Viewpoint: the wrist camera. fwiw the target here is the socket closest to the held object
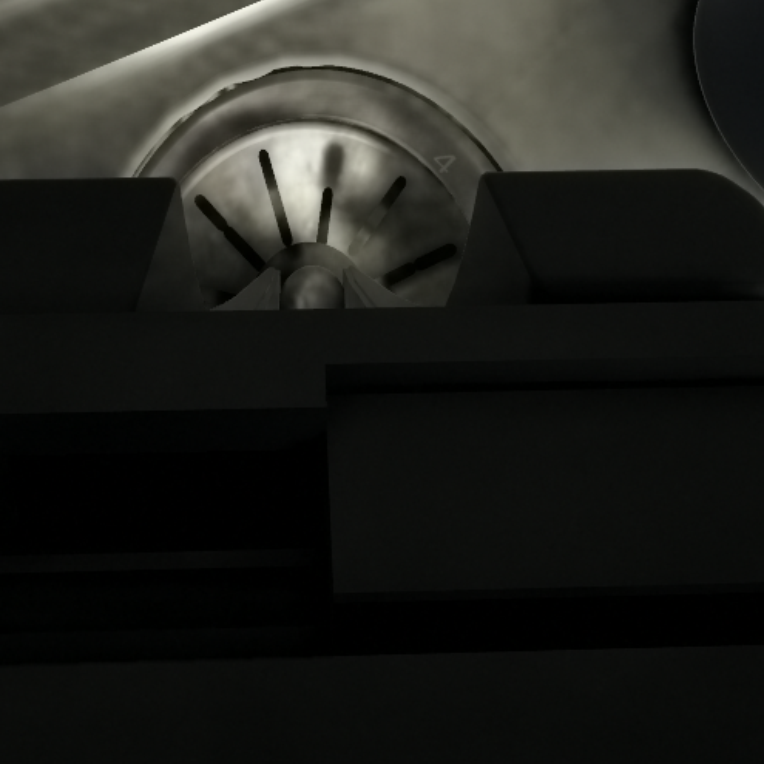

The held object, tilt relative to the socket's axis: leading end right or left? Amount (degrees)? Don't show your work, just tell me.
Left, 8 degrees
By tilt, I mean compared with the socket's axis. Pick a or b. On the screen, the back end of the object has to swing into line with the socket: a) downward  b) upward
a
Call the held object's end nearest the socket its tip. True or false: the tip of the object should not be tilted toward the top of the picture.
False
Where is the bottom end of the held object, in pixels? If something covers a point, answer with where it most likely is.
(309, 315)
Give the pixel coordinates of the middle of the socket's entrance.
(314, 308)
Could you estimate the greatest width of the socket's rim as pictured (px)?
598 px
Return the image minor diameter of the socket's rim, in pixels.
488 px
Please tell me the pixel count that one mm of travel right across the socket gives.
4.0
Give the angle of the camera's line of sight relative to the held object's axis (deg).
3 degrees
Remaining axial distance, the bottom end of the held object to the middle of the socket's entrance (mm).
Can't tell exactly from nearly end-on: roughly 0 to 13 mm. A side view would help.
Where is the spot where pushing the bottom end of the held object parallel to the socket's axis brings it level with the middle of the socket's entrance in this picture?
(311, 309)
